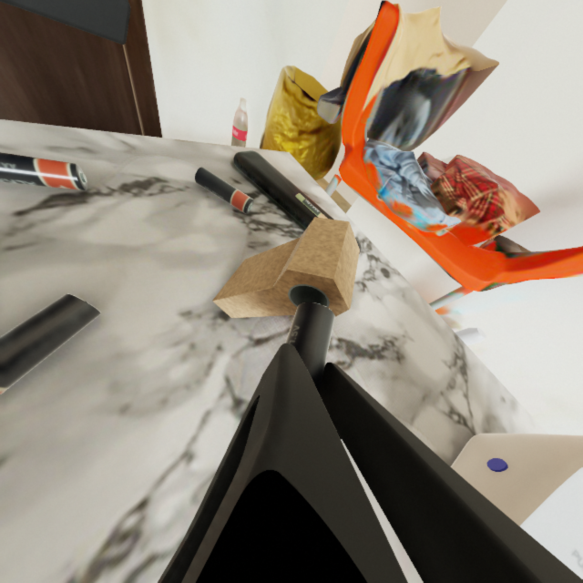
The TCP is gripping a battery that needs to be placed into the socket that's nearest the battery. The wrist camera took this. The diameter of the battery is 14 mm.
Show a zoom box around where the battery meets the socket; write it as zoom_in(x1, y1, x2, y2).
zoom_in(270, 250, 390, 370)
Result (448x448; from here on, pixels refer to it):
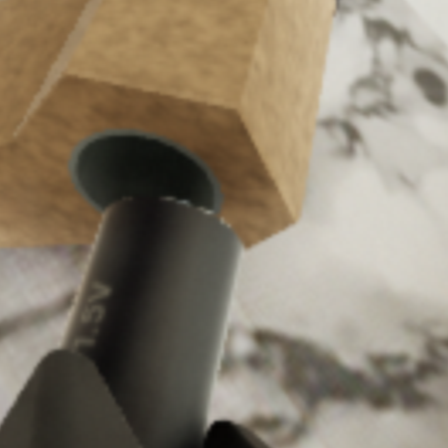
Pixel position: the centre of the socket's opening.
(143, 185)
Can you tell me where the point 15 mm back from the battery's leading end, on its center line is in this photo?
(132, 379)
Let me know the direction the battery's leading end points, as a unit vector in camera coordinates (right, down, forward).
[0.31, -0.81, 0.50]
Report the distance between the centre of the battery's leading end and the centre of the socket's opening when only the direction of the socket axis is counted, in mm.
6 mm
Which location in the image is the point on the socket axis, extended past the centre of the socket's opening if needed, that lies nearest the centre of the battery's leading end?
(128, 226)
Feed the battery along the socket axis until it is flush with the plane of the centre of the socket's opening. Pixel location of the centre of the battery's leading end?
(186, 188)
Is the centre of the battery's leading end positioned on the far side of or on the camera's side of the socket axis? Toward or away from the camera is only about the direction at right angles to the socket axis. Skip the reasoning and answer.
Camera's side
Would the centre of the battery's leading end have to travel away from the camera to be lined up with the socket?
Yes
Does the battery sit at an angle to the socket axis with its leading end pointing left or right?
Left
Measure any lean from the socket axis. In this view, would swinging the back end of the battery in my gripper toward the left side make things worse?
No
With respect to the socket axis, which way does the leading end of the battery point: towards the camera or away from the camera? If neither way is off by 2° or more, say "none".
Towards
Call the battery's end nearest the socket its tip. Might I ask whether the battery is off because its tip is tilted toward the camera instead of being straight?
Yes
